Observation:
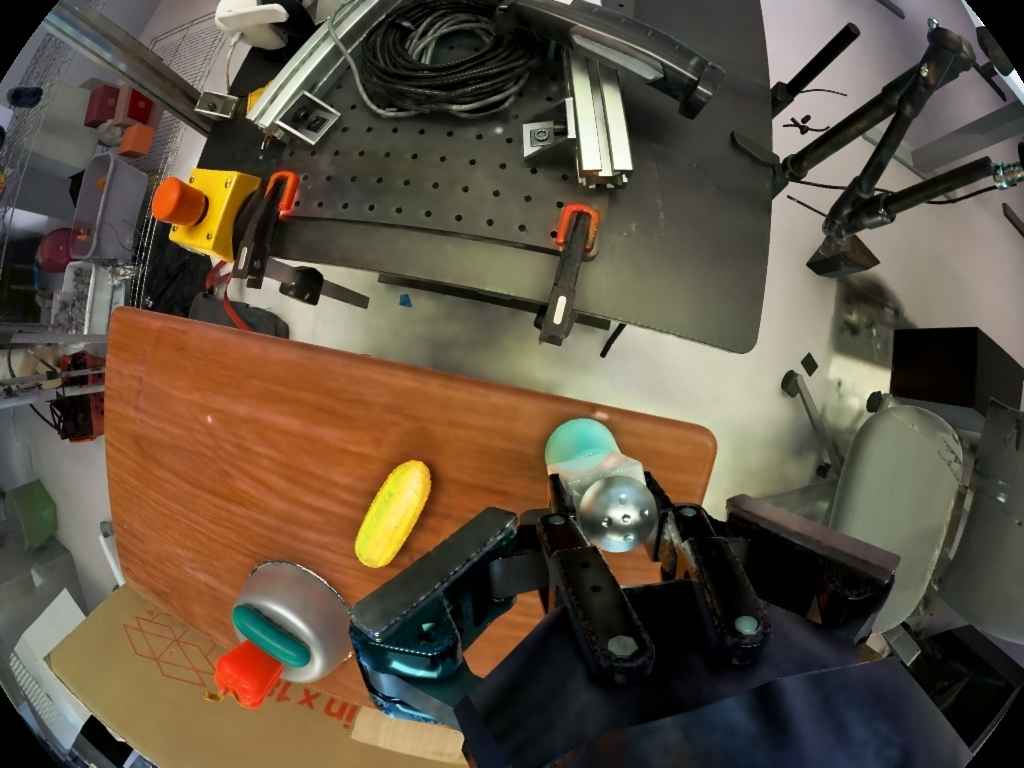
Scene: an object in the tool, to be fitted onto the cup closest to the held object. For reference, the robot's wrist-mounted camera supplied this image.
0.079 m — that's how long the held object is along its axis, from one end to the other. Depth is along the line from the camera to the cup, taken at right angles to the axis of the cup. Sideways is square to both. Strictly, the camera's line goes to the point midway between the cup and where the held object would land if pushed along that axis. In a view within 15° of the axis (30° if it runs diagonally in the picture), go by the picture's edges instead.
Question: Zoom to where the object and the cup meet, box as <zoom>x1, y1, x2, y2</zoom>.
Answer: <zoom>430, 390, 710, 670</zoom>
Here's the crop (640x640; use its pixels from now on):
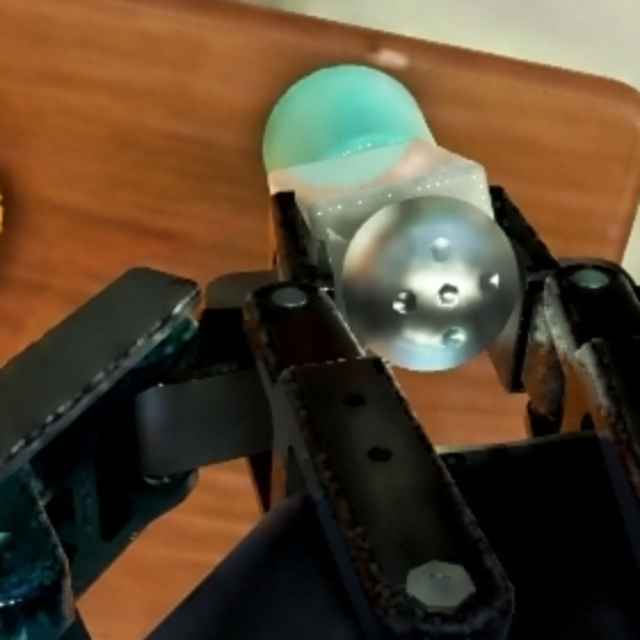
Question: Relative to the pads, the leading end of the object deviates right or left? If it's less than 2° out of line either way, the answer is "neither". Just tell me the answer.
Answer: neither
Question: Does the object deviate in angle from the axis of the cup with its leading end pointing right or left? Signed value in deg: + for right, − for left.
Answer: -6
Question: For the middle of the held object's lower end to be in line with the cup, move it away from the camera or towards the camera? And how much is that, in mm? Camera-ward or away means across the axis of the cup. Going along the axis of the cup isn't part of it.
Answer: 5 mm away
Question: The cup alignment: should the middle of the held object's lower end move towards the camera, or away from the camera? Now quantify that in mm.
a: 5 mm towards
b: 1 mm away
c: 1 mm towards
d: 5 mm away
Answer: d
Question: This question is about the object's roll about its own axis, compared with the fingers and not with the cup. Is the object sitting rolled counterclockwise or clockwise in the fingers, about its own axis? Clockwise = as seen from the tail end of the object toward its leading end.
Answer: Counterclockwise
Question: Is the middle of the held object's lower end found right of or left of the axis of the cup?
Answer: Left
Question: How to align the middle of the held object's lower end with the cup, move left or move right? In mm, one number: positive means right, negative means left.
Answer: 6
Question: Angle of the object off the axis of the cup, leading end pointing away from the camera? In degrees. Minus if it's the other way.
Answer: 12
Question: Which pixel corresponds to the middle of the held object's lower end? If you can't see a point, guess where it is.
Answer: [361, 232]
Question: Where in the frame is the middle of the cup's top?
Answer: [382, 215]
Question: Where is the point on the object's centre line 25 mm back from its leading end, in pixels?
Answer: [380, 247]
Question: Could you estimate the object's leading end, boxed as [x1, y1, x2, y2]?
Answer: [266, 136, 452, 326]
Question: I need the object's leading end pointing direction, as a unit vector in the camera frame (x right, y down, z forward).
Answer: [0.03, 0.15, 0.99]
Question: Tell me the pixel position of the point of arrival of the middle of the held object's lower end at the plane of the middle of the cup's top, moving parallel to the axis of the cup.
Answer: [351, 210]
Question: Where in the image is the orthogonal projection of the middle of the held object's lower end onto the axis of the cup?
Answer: [394, 237]
